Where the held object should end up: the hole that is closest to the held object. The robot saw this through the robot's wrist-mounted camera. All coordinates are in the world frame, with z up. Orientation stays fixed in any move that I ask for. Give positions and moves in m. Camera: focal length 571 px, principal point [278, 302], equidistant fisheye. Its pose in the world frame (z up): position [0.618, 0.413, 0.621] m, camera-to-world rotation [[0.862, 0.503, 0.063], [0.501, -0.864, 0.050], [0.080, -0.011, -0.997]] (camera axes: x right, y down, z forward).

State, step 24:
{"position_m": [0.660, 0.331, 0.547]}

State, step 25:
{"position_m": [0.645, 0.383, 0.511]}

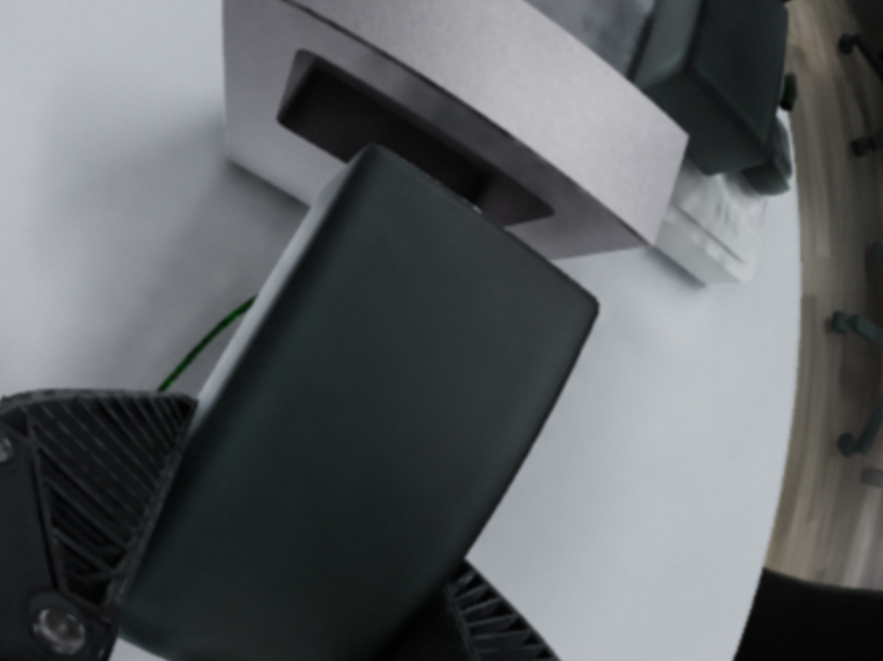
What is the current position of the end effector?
[0.645, 0.383, 0.511]

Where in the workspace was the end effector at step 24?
[0.660, 0.331, 0.547]

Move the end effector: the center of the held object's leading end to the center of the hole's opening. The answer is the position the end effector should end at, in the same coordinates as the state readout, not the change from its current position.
[0.631, 0.393, 0.500]
